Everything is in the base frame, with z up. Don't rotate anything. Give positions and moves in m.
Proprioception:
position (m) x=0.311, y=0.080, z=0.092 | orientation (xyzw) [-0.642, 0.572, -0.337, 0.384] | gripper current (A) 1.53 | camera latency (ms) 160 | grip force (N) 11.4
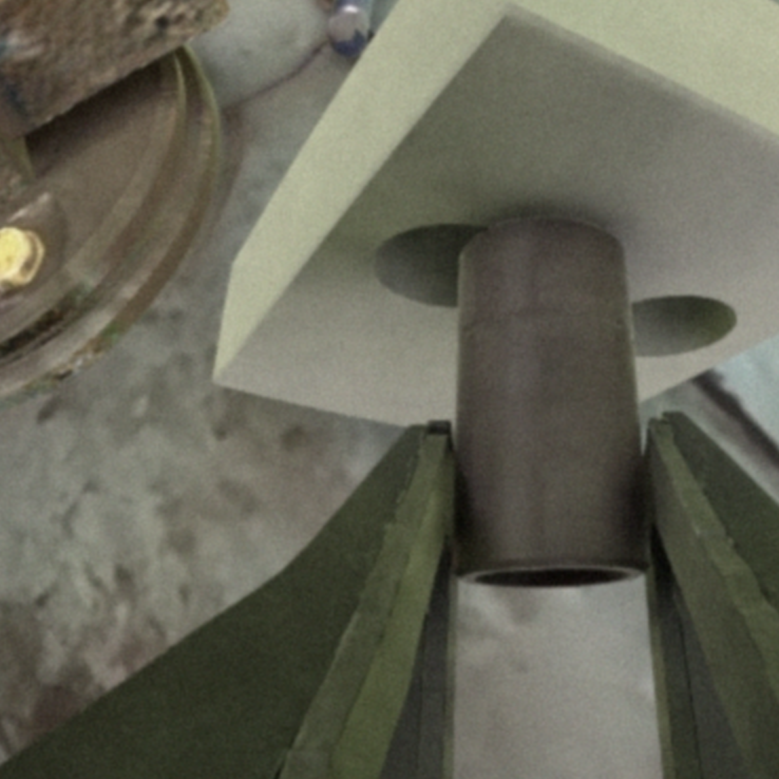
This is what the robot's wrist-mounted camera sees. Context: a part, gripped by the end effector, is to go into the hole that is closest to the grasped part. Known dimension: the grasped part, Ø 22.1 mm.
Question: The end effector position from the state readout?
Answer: x=0.311, y=0.080, z=0.092
